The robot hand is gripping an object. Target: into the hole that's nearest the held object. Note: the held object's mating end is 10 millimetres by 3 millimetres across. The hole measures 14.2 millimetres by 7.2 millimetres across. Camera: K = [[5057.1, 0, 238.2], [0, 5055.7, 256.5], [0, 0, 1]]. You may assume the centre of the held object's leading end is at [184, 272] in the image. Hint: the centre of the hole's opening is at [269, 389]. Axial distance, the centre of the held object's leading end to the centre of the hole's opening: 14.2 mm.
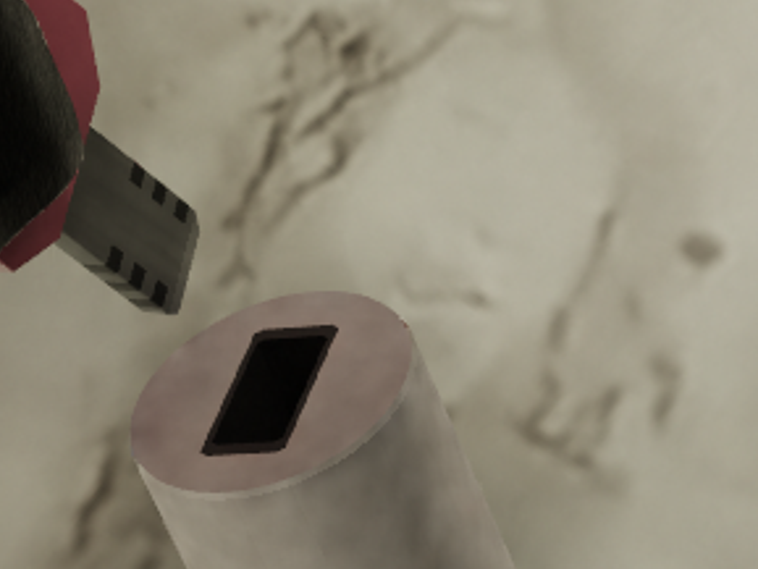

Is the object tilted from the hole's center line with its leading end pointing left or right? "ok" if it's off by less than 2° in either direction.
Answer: right
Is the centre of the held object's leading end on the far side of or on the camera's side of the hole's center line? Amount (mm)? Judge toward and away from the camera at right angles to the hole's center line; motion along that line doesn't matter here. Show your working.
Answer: Leading end at [184, 272], hole at [269, 389]
Gap along the axis ≈ 14.2 mm
Pushed straight in, it lands at [240, 391]
Its miss has a component of 11.2 px away from the camera
Scale that way ≈ 6.43 px/mm
Offset = 11.2 / 6.43 = 1.7 mm
Answer: far side, 1.7 mm
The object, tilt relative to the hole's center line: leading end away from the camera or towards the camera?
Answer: away
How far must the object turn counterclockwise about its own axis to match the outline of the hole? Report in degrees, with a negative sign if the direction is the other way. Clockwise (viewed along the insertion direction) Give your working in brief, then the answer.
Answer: Across its leading end, its midline runs from [172, 320] to [196, 225]
Matched to the hole, that would run from [178, 320] to [190, 225]
So it's rolled about 8° clockwise
Answer: +8
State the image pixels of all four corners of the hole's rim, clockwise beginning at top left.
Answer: [258, 339], [328, 335], [281, 441], [210, 445]
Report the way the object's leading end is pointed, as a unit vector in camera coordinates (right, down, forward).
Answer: [0.47, 0.38, 0.80]
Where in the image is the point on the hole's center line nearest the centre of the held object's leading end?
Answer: [214, 270]
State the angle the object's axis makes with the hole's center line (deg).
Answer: 27°
